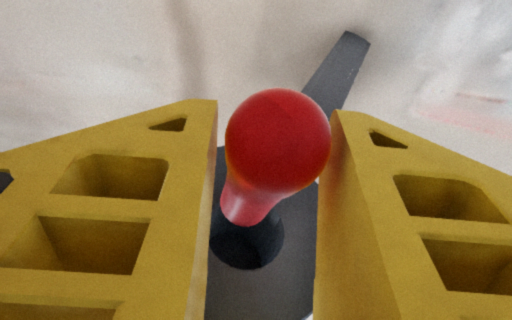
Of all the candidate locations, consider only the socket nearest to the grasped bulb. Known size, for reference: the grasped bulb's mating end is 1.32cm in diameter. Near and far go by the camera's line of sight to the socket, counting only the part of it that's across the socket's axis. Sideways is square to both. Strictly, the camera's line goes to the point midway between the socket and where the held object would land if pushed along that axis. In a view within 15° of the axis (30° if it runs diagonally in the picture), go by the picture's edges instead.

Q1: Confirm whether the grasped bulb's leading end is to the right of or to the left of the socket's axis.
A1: Left
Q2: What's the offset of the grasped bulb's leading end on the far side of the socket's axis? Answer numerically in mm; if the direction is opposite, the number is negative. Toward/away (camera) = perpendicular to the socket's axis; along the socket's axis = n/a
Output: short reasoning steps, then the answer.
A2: Leading end at (244,203), socket at (245,230)
Gap along the axis ≈ 5.5 mm
Pushed straight in, it lands at (240,213)
Its miss has a component of 13.4 px further from the camera
Scale that way ≈ 4.2 px/mm
Offset = 13.4 / 4.2 = 3.2 mm
=> 3.2
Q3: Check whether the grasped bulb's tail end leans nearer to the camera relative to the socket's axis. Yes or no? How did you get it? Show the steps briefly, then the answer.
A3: Leading end at (244,203)
30 mm back along its center line: (273,149)
If it were straight, that would be at (277,124)
The difference has a component of 22.8 px nearer to the camera
At about 5.29 px/mm, that's 22.8 / 5.29 = 4.3 mm
Its tail end leans asin(4.3 / 30) = 8° that way, so its leading end points further from the camera
=> Yes
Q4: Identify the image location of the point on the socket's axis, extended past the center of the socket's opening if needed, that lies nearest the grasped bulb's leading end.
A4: (250,220)
